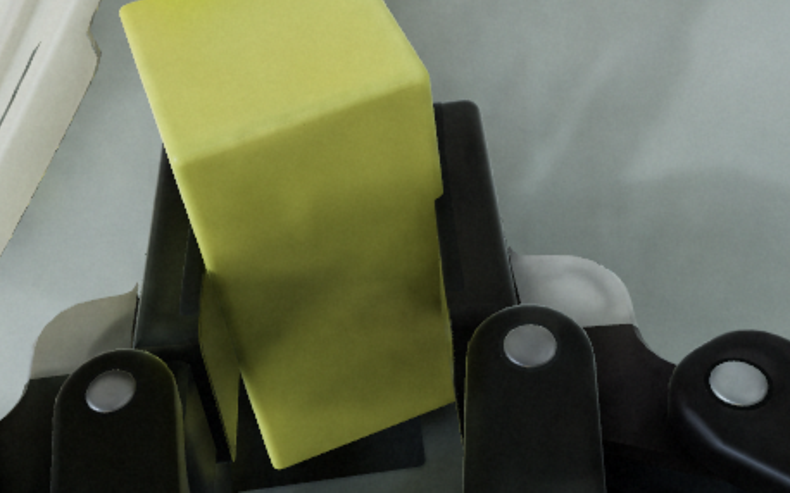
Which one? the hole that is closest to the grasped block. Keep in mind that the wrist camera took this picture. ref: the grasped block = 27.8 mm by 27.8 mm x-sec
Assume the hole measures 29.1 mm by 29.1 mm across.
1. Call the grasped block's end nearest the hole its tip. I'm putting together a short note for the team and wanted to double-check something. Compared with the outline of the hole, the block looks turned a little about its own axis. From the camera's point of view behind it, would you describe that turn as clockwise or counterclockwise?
Counterclockwise
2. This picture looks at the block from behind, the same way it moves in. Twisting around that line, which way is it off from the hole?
Counterclockwise.
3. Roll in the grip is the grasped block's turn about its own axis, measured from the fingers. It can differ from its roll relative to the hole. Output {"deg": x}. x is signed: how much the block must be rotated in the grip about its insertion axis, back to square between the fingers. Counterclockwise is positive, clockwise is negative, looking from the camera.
{"deg": -17}
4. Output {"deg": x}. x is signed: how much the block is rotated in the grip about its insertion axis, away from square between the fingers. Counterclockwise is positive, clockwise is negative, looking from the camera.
{"deg": 17}
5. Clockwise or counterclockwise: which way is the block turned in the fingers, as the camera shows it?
counterclockwise
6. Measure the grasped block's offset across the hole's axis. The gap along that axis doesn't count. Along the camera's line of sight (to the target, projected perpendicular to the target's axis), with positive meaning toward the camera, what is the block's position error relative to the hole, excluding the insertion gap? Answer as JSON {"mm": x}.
{"mm": -1.6}
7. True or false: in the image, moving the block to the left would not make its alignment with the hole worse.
True
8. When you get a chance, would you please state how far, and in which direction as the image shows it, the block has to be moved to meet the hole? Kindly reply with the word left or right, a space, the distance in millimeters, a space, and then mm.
left 4.9 mm
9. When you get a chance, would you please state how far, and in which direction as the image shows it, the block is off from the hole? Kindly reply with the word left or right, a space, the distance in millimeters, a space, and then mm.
right 4.9 mm
